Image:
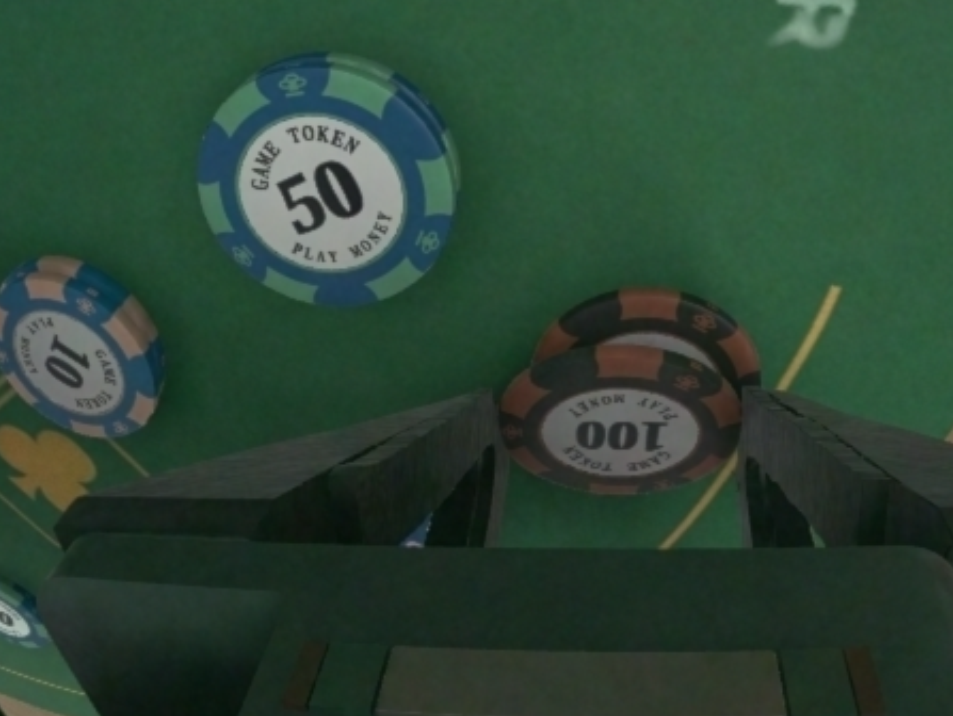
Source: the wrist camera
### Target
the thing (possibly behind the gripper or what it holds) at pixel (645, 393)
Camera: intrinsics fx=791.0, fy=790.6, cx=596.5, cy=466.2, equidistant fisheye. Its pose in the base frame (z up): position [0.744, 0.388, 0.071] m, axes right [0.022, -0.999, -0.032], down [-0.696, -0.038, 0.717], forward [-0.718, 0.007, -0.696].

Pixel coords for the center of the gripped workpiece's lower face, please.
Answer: (620,419)
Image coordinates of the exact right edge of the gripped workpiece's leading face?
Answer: (741,420)
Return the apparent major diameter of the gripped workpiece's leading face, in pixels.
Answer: 244 px
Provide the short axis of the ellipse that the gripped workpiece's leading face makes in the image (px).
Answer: 139 px
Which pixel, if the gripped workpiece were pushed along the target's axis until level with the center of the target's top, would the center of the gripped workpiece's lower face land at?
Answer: (620,393)
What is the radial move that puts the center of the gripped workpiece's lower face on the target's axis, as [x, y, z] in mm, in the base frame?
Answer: [0.2, -4.2, 0.0]
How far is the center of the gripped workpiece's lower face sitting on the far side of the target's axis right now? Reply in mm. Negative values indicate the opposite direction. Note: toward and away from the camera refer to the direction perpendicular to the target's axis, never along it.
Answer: 0
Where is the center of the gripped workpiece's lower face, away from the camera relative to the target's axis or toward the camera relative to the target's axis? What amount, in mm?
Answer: 0 mm
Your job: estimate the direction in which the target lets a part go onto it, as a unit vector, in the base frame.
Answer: [0.00, 0.00, -1.00]
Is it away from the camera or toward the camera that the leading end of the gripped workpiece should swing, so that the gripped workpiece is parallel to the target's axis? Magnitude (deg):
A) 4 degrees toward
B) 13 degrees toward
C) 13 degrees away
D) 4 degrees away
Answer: C
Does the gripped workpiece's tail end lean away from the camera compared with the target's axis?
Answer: Yes
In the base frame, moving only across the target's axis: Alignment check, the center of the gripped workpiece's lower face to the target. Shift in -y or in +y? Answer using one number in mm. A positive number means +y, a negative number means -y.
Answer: -4
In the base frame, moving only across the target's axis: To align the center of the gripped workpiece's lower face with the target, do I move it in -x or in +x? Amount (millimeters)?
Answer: 0 mm
